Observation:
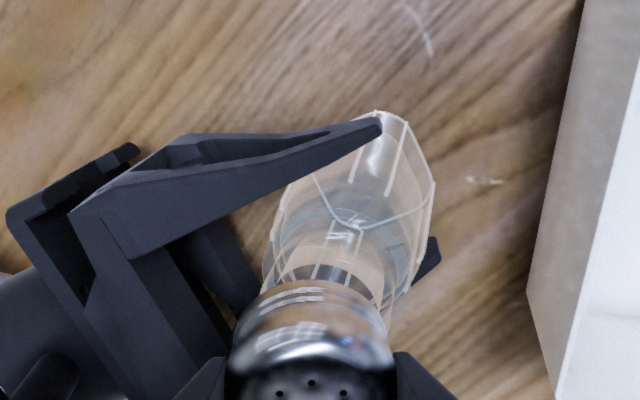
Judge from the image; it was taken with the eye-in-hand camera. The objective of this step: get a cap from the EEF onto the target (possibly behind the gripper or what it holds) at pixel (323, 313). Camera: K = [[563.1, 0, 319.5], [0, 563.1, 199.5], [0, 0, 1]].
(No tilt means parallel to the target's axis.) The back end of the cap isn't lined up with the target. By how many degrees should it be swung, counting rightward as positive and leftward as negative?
-12°
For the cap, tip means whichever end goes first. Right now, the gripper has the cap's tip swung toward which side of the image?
Left
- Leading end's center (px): (310, 345)
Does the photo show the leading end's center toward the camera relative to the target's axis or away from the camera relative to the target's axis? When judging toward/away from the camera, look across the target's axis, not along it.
Away
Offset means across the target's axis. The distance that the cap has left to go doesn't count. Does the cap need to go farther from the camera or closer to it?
Closer to the camera, by 4 mm.
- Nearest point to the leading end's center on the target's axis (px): (317, 330)
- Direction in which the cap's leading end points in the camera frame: [-0.03, -0.40, 0.92]
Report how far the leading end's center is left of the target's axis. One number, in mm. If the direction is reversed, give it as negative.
0
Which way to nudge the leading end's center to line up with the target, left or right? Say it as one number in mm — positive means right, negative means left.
0
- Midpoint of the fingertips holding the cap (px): (310, 378)
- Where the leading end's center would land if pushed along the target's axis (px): (316, 327)
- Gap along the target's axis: 7 mm
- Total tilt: 13 degrees
